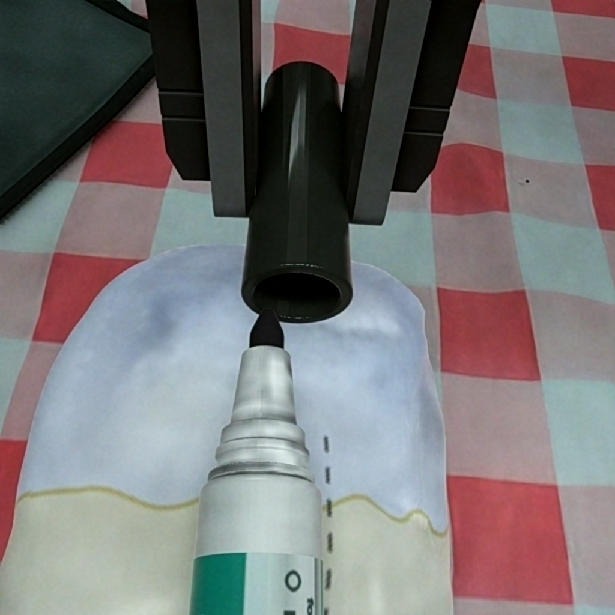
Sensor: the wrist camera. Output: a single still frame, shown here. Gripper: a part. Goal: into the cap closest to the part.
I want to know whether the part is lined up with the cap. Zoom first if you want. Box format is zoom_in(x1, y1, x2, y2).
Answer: zoom_in(120, 180, 420, 480)
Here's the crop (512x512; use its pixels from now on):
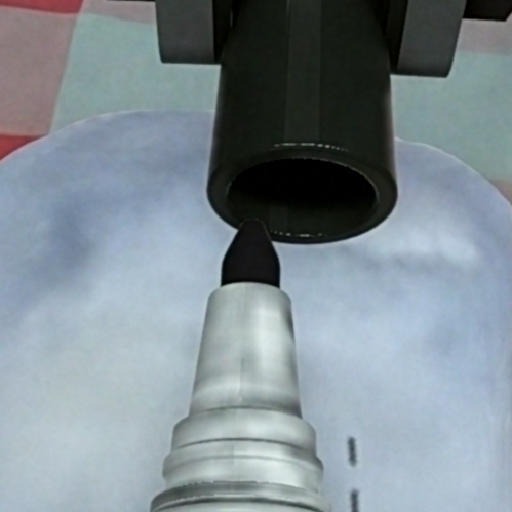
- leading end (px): x=252, y=222
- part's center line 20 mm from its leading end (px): x=244, y=443
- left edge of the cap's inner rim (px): x=227, y=197
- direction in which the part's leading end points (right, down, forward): [0.00, -0.87, 0.49]
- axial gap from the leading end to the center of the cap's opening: 0.2 mm
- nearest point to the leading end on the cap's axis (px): x=302, y=202
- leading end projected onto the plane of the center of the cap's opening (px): x=252, y=220
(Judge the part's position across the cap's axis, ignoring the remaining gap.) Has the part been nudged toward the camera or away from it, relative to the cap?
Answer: Away from it
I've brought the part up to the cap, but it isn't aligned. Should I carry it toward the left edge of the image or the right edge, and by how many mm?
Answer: The right edge, 4.2 mm
